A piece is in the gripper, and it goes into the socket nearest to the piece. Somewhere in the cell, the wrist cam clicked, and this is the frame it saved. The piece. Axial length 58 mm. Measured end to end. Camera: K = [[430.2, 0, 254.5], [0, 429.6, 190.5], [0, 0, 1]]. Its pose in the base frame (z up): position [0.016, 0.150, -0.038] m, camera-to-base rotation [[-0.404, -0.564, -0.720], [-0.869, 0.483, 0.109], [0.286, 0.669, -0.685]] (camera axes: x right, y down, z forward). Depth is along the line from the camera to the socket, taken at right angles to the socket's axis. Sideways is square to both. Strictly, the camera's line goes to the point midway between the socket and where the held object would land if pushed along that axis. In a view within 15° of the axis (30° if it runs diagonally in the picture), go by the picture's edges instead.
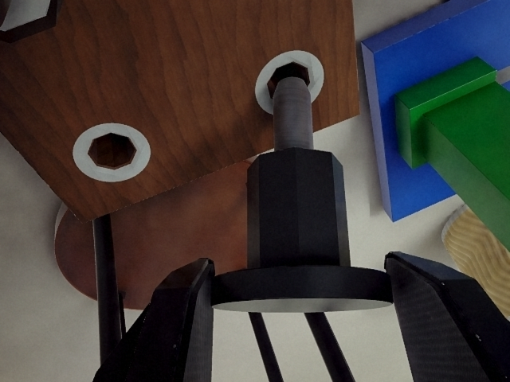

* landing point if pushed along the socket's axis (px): [288, 79]
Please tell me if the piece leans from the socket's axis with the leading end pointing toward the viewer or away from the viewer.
toward
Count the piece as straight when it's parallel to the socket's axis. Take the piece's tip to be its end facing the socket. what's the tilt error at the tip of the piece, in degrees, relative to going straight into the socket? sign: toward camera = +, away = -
+15°
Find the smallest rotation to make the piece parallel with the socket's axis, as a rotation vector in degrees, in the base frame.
[25, 18, 0]
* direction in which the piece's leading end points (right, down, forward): [-0.01, -0.94, 0.33]
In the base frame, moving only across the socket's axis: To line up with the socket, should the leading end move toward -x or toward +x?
-x
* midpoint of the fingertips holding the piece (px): [295, 269]
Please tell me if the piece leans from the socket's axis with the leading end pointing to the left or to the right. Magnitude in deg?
right, 27°
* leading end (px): [291, 84]
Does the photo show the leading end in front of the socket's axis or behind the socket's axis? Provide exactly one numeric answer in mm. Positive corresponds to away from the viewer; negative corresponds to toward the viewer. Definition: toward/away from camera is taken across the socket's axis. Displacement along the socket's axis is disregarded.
-1.8
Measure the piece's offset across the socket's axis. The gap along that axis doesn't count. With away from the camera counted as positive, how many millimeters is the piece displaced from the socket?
-1.8 mm
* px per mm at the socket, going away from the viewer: 2.9
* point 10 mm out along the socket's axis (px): [303, 104]
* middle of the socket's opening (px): [289, 85]
